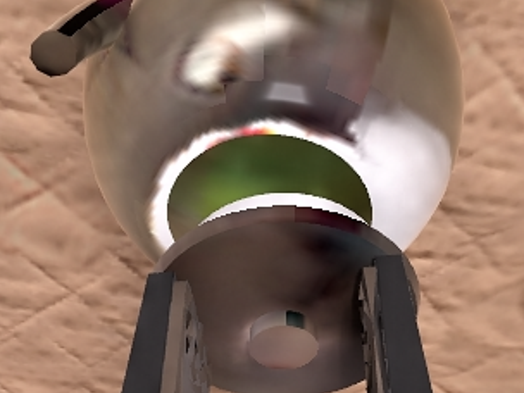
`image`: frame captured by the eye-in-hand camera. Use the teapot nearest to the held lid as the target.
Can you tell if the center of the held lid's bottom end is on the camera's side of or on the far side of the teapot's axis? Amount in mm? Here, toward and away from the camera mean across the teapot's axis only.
camera's side, 3 mm
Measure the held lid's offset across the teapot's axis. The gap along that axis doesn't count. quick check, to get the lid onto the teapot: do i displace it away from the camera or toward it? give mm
away from the camera, 3 mm
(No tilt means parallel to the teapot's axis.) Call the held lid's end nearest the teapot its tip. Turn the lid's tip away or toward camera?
away
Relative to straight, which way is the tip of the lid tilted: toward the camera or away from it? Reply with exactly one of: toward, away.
toward
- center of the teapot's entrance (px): (269, 217)
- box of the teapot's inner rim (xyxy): [166, 133, 372, 292]
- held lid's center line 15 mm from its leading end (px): (283, 335)
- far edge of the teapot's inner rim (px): (267, 292)
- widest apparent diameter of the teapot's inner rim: 206 px
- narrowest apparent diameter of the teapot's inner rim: 158 px
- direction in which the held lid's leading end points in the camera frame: [-0.02, -0.61, 0.79]
